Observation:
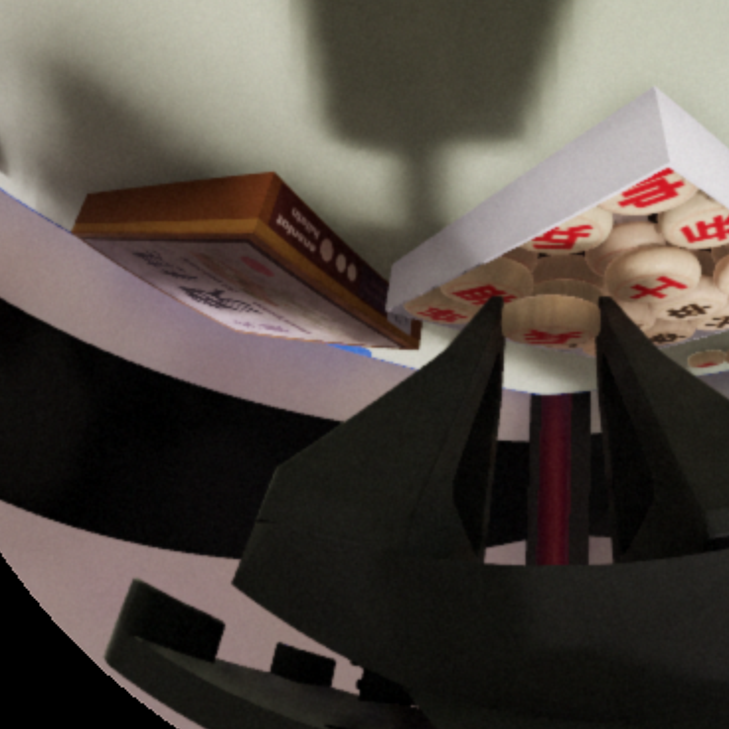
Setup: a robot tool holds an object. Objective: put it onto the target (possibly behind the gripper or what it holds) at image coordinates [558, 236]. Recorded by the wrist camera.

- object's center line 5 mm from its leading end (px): (550, 326)
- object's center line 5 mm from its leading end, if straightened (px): (550, 325)
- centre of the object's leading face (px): (550, 307)

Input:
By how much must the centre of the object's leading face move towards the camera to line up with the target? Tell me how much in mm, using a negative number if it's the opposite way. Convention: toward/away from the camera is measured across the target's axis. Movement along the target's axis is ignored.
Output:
+14.6

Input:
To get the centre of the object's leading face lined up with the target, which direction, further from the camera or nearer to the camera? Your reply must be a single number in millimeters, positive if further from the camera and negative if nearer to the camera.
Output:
-14.6

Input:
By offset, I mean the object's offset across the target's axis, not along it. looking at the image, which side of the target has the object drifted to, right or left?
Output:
left

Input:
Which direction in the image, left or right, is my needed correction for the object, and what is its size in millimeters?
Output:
Right, 2.0 mm
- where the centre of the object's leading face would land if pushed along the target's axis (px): (550, 260)

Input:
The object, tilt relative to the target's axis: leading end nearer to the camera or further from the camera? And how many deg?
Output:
nearer, 1.5 degrees
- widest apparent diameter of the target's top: 102 px
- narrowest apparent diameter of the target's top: 46 px
